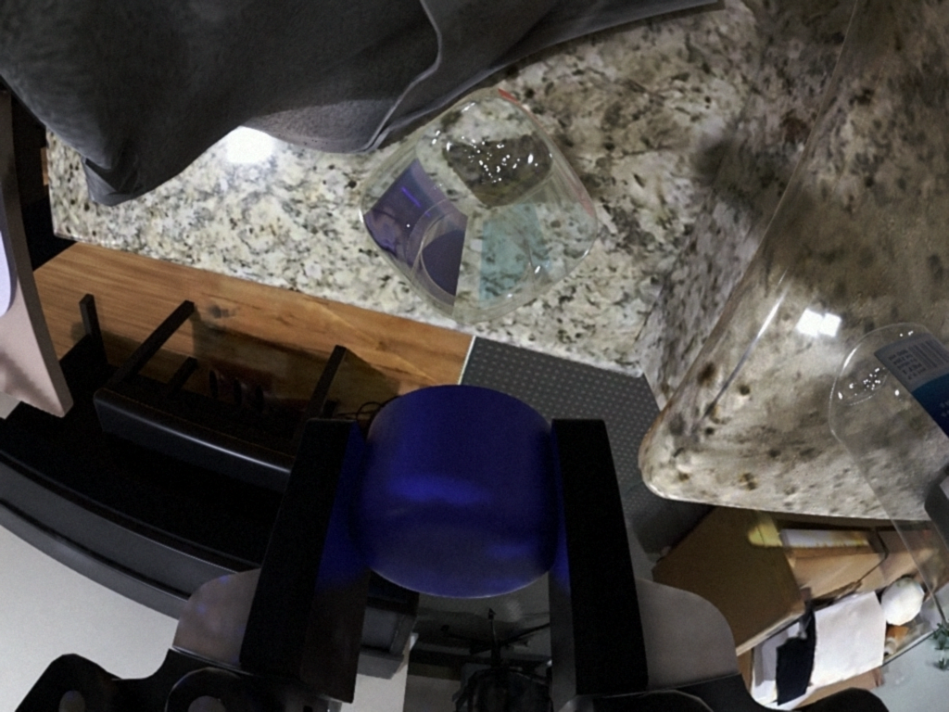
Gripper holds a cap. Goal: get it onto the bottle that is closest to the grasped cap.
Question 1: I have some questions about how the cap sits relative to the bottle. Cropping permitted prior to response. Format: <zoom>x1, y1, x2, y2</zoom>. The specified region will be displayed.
<zoom>170, 90, 750, 670</zoom>
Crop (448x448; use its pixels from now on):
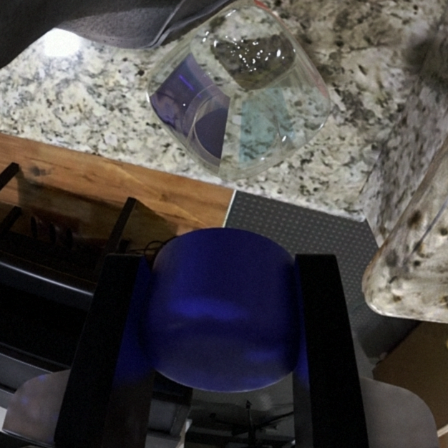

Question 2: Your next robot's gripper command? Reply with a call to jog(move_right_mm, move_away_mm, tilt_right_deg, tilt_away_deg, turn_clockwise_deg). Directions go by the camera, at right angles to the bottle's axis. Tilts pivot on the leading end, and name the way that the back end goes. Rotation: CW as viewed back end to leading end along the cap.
jog(-0.2, -14.3, 2, -2, 0)

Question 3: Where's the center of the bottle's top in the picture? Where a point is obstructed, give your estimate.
[233, 153]

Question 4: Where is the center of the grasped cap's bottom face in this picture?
[226, 282]

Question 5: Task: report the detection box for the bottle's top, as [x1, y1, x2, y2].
[185, 106, 282, 193]

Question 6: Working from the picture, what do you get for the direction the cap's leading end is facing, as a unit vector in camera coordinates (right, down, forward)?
[0.06, -0.60, 0.80]

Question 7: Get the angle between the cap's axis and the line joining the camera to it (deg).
50 degrees

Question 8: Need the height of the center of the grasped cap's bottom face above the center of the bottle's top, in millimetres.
31.7 mm

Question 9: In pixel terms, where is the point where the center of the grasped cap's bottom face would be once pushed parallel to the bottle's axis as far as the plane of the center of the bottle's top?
[231, 198]

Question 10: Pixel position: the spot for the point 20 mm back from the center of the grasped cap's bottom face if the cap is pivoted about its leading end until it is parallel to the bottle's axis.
[220, 365]
